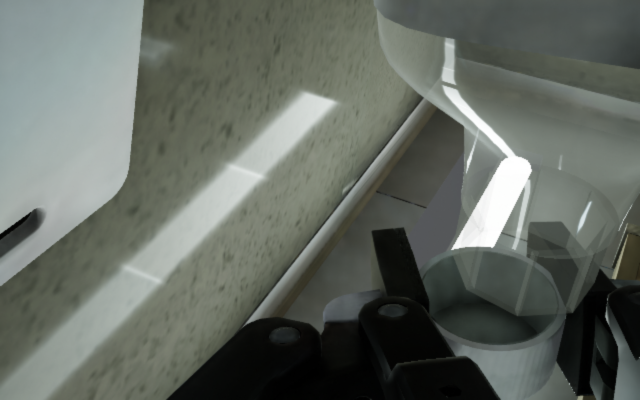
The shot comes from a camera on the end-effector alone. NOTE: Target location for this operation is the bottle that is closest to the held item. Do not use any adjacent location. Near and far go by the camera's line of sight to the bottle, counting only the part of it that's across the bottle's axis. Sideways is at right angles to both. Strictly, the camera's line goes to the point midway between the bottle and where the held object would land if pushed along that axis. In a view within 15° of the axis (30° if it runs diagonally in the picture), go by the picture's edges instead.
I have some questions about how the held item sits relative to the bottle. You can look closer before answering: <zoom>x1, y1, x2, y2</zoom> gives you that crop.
<zoom>310, 70, 640, 400</zoom>
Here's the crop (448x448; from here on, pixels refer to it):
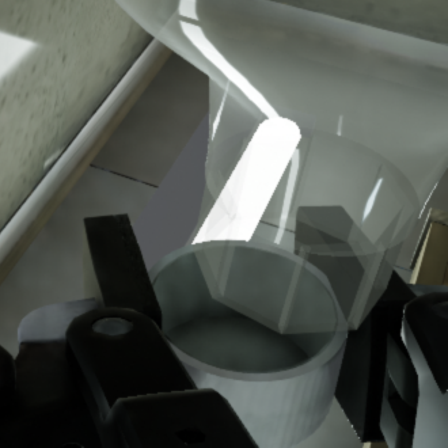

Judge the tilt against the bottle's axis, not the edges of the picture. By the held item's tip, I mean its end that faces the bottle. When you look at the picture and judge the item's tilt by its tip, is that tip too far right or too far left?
The tip is too far left.

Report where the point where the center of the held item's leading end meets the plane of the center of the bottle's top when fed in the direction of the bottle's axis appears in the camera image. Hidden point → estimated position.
[260, 229]

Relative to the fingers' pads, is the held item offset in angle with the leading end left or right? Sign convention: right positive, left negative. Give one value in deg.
0

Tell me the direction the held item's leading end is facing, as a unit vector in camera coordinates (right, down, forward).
[-0.03, -0.81, -0.59]

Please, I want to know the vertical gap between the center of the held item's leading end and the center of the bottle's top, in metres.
0.014 m

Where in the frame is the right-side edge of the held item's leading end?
[349, 328]

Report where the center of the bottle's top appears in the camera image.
[287, 267]

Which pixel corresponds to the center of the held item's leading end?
[241, 304]

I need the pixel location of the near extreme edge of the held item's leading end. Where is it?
[220, 377]

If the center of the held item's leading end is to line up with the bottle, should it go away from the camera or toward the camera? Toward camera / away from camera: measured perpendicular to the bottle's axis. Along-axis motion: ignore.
toward

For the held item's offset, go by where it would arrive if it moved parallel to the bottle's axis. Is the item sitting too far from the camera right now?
Yes

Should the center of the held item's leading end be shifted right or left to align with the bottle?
right

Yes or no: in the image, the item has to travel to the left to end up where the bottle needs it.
No

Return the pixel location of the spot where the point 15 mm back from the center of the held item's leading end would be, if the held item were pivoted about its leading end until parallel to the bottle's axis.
[224, 374]
